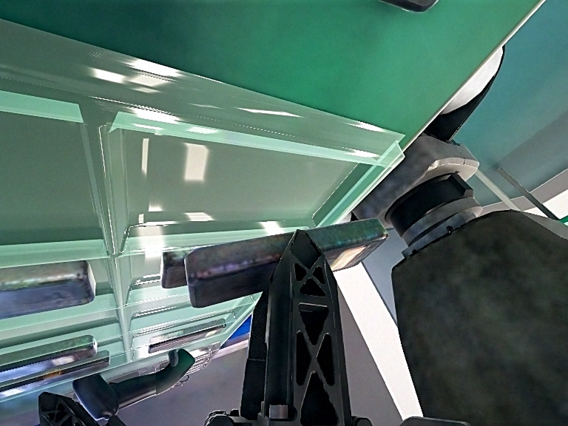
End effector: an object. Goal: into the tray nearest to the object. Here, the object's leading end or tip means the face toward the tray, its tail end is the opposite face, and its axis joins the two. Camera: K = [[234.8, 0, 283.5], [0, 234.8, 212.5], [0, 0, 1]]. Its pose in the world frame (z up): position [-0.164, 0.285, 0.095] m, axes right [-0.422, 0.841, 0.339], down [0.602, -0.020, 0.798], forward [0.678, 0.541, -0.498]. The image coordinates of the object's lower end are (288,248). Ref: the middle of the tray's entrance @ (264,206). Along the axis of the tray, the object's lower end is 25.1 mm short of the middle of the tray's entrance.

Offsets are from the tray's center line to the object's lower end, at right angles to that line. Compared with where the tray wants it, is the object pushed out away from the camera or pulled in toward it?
Pushed out
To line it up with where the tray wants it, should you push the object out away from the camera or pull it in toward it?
Pull in
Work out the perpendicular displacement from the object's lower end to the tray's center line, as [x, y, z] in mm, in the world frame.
[-9.4, -11.7, 0.0]
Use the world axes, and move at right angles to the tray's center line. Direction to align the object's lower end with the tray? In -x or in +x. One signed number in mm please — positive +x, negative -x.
-9.4
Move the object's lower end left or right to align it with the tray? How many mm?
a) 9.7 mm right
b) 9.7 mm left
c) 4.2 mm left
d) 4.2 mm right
c
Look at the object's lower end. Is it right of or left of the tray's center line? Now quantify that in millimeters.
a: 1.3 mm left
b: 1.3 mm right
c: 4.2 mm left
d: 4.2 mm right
d
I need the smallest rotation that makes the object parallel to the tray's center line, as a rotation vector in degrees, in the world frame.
[-1, 0, 0]
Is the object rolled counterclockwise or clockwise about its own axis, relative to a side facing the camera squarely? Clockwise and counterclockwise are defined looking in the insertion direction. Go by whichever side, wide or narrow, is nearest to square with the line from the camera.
clockwise
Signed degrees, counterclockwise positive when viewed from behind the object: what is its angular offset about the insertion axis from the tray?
+11
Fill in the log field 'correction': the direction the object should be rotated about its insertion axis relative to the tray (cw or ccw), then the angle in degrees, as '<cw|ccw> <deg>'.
cw 11
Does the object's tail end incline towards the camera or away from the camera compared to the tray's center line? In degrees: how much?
towards, 1°
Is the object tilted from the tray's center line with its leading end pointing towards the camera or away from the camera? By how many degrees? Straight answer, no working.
away, 1°
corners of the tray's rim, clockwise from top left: (103,125), (388,166), (321,234), (118,253)
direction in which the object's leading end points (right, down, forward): [-0.33, -0.79, 0.51]
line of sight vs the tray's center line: 57°
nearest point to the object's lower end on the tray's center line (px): (278,242)
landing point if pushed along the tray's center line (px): (275,215)
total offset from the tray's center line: 15.0 mm
